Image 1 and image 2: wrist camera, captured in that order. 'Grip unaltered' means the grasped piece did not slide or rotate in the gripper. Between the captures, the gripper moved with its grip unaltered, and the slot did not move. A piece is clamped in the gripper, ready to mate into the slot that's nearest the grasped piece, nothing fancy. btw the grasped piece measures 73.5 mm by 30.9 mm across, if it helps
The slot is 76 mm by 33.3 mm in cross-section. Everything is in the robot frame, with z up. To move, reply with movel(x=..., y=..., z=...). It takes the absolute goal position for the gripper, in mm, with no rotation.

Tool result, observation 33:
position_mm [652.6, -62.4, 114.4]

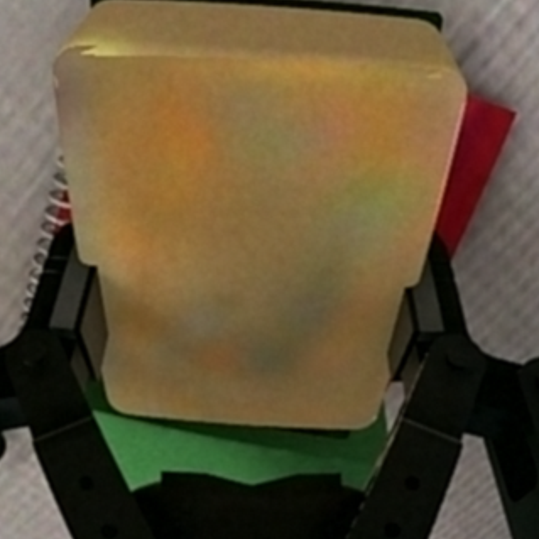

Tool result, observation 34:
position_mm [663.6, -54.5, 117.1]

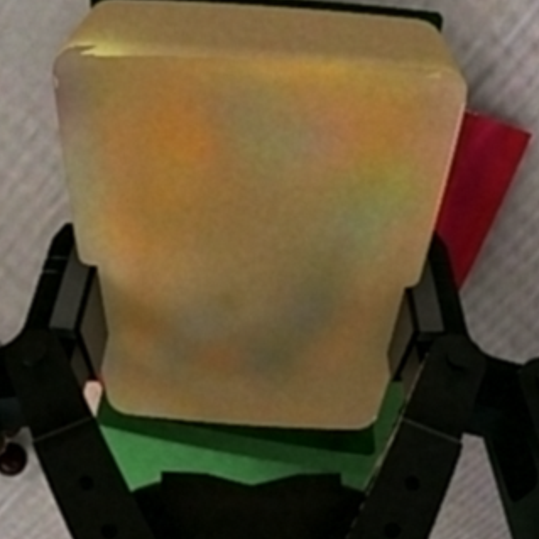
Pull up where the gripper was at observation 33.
[652.6, -62.4, 114.4]
